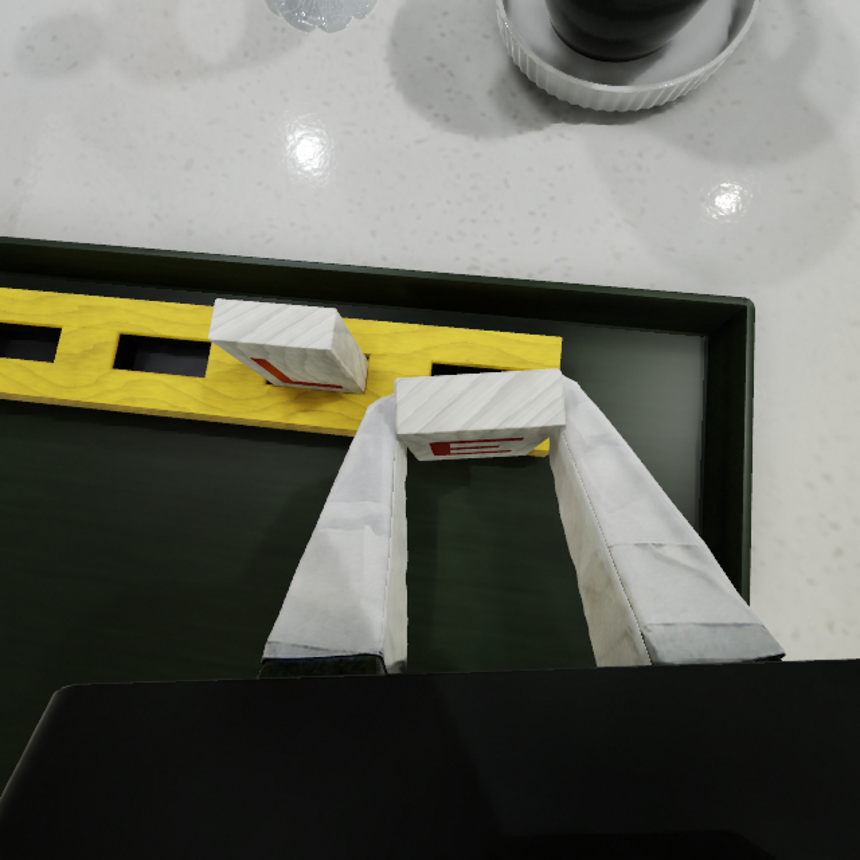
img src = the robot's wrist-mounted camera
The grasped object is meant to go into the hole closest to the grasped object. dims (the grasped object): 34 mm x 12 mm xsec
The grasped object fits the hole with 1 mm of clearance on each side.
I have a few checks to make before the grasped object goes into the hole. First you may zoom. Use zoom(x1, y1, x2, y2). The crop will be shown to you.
zoom(340, 320, 630, 610)
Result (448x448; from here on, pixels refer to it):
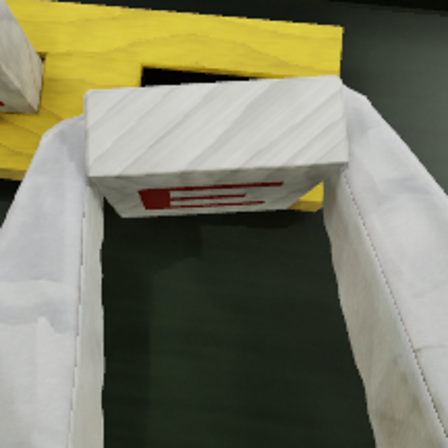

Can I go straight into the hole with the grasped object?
Not yet. Turn the grasped object 9.4° clockwise, as seen from its top. Move the grasped object 4 mm right and 20 mm up in the image. Then slide it straight in.

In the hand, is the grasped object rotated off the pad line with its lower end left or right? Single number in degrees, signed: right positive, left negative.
-0.5

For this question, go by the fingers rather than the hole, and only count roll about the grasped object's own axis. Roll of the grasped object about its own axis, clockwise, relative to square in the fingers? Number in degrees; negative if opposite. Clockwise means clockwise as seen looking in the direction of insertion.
+0.3
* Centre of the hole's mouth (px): (218, 101)
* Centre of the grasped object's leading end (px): (202, 184)
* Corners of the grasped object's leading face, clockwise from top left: (116, 159), (284, 150), (289, 209), (119, 218)
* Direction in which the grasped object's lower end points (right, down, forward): [0.05, 0.15, 0.99]

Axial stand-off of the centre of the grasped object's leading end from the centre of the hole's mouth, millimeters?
Unclear from nearly end-on: about 5 to 23 mm. A look from the side would settle it.
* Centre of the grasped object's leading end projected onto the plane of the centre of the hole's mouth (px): (200, 192)
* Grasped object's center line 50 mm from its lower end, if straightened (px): (209, 131)
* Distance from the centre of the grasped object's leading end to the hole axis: 21 mm
